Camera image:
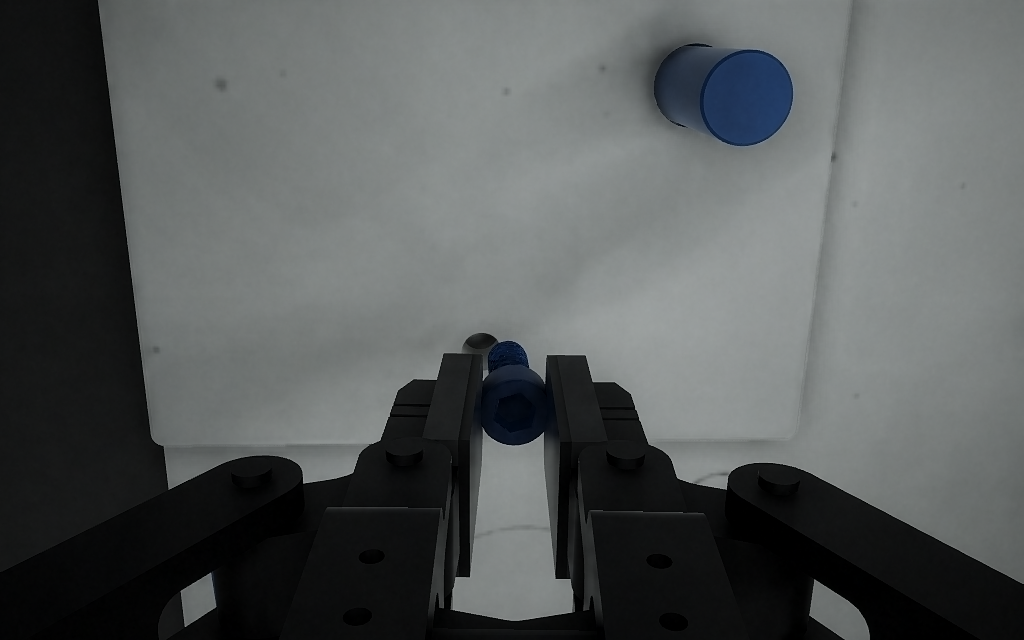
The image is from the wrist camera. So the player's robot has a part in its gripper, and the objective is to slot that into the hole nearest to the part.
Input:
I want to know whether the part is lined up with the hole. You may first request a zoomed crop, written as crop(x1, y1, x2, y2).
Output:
crop(430, 240, 600, 410)
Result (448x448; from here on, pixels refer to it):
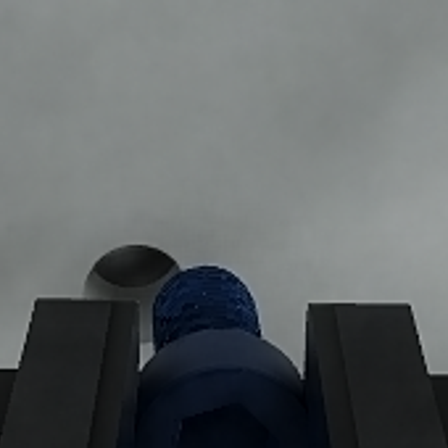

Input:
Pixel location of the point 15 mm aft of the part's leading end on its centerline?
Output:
(214, 387)

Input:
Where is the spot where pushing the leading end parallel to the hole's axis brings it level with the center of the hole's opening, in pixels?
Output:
(193, 238)

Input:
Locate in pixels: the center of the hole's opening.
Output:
(135, 295)

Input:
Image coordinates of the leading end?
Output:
(204, 315)

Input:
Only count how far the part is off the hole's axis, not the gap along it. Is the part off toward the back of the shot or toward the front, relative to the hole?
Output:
Toward the front

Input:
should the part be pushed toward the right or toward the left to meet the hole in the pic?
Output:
toward the left

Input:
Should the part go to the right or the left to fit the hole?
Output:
It should go to the left.

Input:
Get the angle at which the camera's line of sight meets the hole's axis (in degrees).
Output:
20°

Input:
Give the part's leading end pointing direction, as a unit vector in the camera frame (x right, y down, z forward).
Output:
[-0.05, -0.30, 0.95]

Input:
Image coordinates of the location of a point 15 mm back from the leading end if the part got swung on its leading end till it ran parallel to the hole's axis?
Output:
(215, 389)
